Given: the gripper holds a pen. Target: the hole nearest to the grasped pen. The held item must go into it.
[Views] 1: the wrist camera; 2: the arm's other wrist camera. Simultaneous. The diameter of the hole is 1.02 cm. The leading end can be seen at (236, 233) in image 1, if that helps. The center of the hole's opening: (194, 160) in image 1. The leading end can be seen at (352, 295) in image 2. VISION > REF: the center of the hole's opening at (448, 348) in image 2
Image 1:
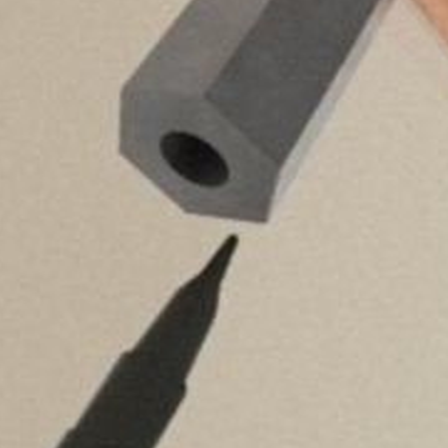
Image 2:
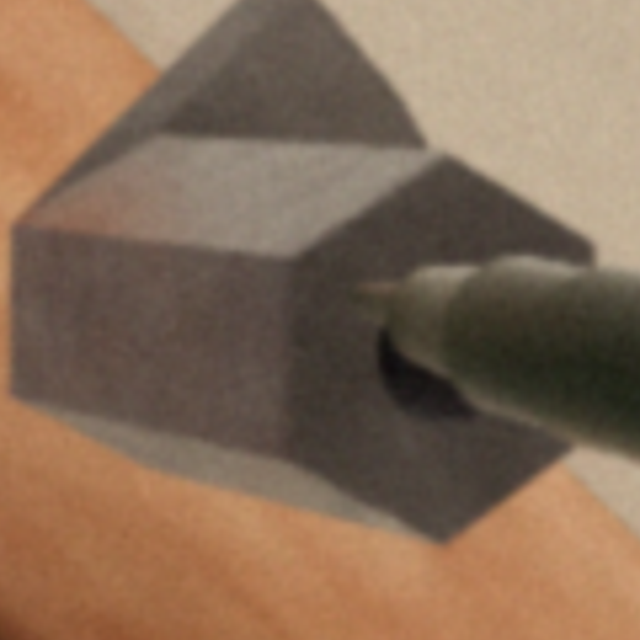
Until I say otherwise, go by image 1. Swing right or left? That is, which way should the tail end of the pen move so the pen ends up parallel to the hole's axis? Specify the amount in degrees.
1 degree left
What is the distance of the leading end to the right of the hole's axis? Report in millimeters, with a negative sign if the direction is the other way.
9.7
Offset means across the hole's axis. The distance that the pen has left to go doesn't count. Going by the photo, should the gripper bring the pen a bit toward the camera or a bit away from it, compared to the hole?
A bit toward the camera, 2.2 mm.
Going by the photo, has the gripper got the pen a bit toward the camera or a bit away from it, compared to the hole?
A bit away from the camera, 2.2 mm.
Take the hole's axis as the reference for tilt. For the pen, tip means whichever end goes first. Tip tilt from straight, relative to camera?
2° away from the camera.
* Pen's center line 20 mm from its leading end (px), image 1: (164, 355)
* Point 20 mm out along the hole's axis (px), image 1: (113, 276)
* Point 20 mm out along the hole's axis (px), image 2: (595, 372)
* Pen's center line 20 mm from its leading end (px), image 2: (490, 329)
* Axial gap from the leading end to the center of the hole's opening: 4.4 mm
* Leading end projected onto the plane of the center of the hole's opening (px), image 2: (323, 291)
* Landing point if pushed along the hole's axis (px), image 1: (252, 208)
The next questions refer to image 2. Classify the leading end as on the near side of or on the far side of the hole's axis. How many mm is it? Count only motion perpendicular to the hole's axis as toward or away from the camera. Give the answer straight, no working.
9.7 mm to the near side
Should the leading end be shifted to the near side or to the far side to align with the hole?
Far side
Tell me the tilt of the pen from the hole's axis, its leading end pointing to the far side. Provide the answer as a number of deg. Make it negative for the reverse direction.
1
